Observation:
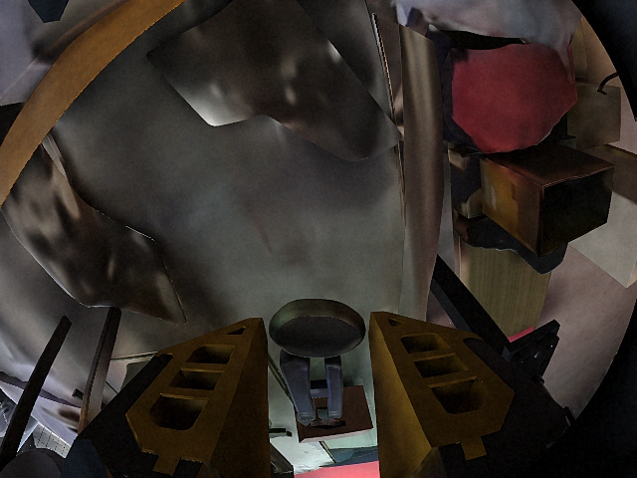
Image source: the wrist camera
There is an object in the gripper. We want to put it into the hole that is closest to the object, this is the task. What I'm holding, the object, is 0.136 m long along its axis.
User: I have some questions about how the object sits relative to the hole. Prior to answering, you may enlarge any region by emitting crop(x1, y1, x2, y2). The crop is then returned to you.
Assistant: crop(240, 298, 420, 478)
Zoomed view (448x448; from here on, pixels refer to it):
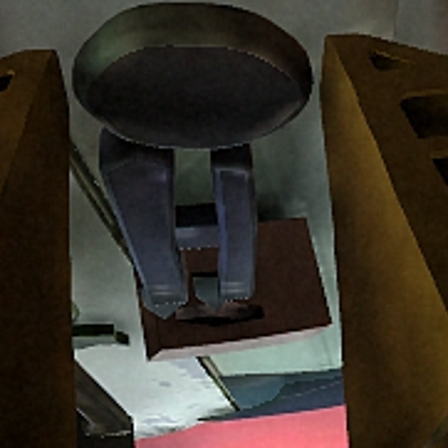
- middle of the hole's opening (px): [220, 314]
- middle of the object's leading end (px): [190, 313]
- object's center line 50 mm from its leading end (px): [180, 257]
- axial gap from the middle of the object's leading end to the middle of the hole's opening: 23.7 mm
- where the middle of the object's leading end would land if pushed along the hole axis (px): [172, 330]

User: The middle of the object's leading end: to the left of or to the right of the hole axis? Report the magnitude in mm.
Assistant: left, 14.7 mm

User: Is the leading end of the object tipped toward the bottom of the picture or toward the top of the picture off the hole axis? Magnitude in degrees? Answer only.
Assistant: down, 1°

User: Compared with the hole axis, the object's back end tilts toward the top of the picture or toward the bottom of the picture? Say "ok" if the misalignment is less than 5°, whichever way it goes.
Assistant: ok

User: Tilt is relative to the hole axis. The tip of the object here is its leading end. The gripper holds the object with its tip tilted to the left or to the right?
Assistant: The tip is tilted to the right.

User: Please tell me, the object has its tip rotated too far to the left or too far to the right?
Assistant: Too far to the right.

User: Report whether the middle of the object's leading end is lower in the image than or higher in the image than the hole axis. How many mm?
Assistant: lower, 5.9 mm
